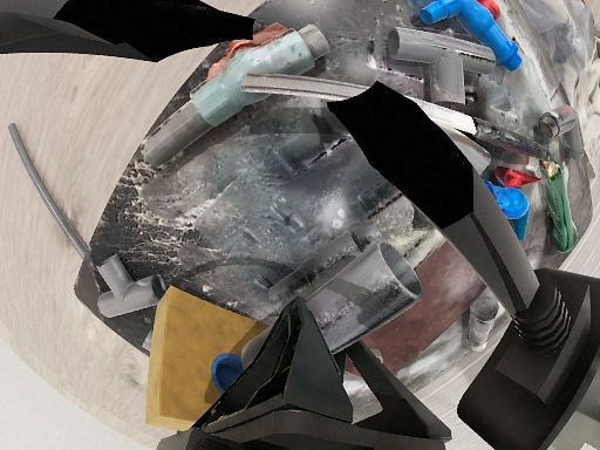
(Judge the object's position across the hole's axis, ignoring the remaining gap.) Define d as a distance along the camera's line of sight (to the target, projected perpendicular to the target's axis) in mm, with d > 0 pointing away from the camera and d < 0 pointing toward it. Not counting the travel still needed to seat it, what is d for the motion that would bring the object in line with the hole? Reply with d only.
3.5

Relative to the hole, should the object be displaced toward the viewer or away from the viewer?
Away from the viewer

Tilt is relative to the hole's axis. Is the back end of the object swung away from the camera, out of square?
No

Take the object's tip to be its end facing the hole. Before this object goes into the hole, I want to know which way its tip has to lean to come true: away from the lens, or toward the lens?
Toward the lens

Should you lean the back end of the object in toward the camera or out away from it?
away

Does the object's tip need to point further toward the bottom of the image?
Yes

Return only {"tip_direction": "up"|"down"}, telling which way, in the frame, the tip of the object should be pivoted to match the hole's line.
{"tip_direction": "down"}

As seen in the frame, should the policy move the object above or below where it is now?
Above

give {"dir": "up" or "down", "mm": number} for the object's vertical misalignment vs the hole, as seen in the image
{"dir": "down", "mm": 1.4}

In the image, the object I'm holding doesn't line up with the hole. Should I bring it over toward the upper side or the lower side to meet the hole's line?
upper
